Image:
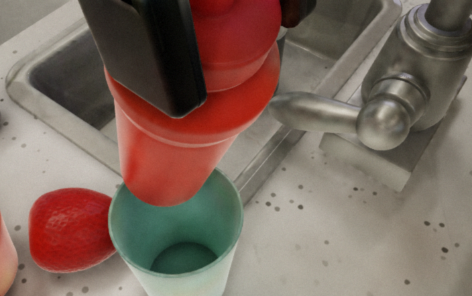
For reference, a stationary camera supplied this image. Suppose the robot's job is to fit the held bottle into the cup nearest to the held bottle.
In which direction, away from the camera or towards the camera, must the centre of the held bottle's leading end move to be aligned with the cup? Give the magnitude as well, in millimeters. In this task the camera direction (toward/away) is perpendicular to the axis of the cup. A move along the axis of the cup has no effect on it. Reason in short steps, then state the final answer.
Bottom at (163, 166), cup at (176, 211)
Gap along the axis ≈ 5.5 mm
Pushed straight in, it lands at (165, 174)
Its miss has a component of 38.3 px away from the camera
Scale that way ≈ 2.34 px/mm
Offset = 38.3 / 2.34 = 16.4 mm
So: towards, 16.4 mm

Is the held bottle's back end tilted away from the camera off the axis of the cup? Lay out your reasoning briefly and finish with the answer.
Bottom at (163, 166)
50 mm back along its center line: (180, 103)
If it were straight, that would be at (146, 62)
The difference has a component of 38.6 px towards the camera
At about 2.68 px/mm, that's 38.6 / 2.68 = 14.4 mm
Its back end leans asin(14.4 / 50) = 17° that way, so its bottom points away from the camera
So: no

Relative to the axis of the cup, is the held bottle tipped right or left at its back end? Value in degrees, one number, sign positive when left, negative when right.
-8
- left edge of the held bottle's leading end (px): (120, 171)
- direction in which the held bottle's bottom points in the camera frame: [-0.21, 0.34, 0.92]
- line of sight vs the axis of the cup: 29°
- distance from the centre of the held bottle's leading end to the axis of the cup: 16.5 mm
